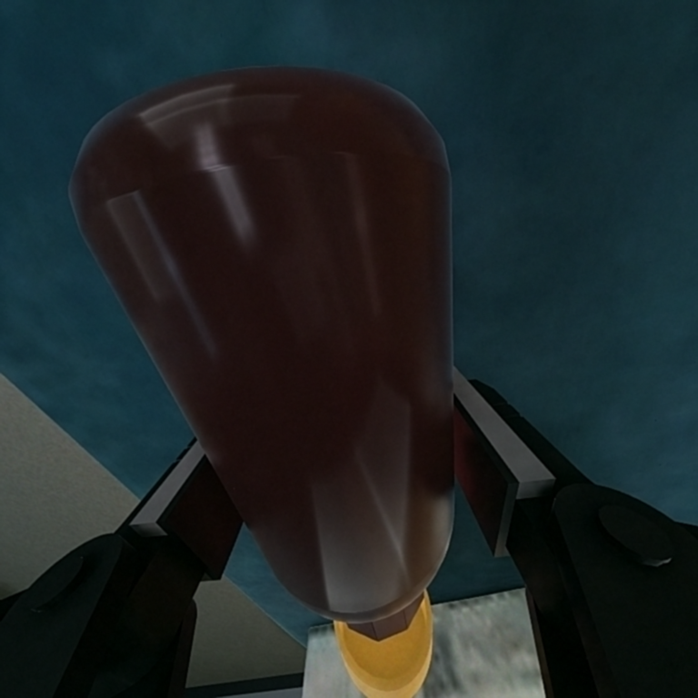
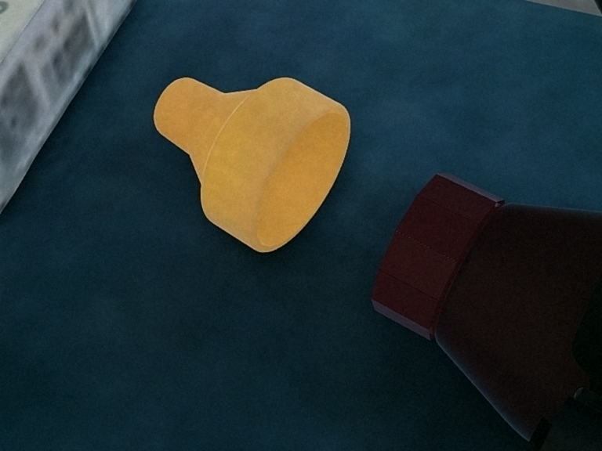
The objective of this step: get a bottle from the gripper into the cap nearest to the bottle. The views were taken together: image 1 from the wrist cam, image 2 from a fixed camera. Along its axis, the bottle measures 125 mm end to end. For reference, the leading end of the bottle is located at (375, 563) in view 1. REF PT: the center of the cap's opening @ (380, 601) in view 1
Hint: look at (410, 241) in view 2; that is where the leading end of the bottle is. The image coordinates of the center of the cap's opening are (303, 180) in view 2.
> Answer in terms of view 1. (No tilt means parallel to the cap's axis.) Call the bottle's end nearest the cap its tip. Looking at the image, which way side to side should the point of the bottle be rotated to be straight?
Left
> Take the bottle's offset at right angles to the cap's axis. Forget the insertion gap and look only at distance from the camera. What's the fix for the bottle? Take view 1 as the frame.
Move it away from the camera.
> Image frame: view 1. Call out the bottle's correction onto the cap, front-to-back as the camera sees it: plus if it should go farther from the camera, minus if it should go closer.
+1.5 mm
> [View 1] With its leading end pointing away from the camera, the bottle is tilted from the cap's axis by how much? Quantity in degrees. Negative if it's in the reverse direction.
1
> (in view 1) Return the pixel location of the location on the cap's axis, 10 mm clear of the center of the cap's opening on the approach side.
(378, 589)
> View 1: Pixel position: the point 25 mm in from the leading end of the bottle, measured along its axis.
(365, 522)
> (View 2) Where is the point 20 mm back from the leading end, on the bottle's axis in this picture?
(486, 279)
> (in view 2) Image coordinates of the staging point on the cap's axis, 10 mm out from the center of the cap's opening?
(335, 199)
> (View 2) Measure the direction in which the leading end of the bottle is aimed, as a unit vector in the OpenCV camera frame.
[-0.83, -0.44, 0.34]
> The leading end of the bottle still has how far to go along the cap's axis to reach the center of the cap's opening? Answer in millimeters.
32.4 mm
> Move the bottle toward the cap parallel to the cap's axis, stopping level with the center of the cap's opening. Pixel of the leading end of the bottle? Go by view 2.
(302, 178)
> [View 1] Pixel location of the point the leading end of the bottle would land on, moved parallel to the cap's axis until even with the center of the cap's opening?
(381, 606)
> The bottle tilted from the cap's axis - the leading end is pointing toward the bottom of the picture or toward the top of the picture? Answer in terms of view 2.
down
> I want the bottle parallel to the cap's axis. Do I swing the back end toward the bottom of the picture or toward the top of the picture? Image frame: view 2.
down
